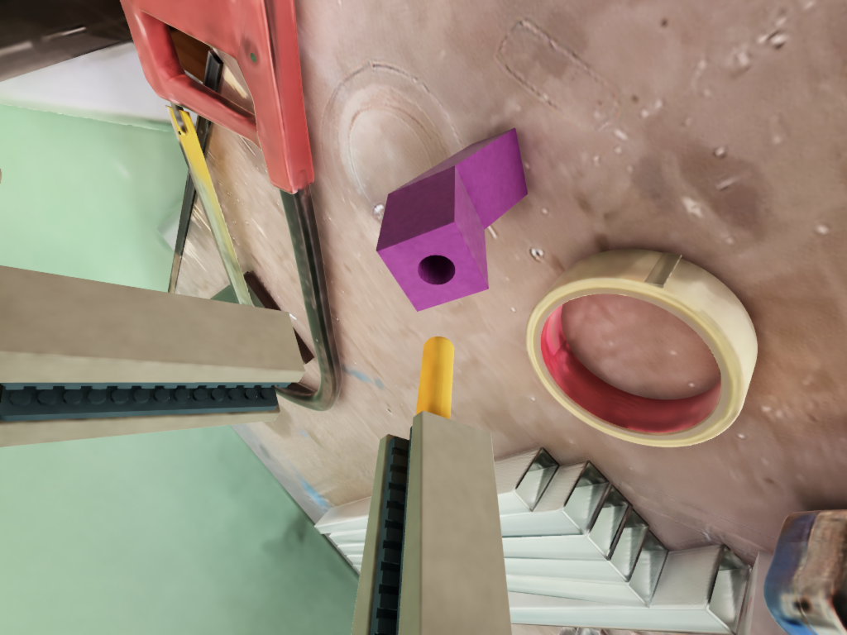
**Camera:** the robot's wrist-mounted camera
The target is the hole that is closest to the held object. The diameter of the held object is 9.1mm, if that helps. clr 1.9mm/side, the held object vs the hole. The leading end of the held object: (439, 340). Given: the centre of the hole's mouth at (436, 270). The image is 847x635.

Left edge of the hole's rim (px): (417, 269)
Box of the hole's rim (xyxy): [417, 254, 455, 284]
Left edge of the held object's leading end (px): (426, 339)
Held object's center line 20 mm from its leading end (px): (434, 399)
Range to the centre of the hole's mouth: 15.5 cm
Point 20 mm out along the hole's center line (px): (434, 310)
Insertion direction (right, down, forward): [0.05, -0.70, 0.71]
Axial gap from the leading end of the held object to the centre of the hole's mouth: 29.7 mm
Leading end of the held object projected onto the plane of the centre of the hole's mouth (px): (441, 277)
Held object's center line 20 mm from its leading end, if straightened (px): (437, 396)
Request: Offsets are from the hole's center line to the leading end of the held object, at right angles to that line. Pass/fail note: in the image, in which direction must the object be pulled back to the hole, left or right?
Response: Left
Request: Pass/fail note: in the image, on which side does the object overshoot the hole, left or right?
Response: Right
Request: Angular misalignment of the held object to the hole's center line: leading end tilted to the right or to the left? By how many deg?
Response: Right, 2°
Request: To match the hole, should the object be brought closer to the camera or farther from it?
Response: Closer
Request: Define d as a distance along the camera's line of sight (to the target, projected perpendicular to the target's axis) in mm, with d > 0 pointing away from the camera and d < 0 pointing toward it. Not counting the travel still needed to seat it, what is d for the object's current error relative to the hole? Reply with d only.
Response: 3.0
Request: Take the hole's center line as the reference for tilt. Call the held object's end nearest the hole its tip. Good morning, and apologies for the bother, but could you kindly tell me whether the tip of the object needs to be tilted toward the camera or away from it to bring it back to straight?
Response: Away
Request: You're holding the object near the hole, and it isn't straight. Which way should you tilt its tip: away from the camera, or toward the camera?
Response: away
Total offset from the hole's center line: 3.6 mm
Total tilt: 5°
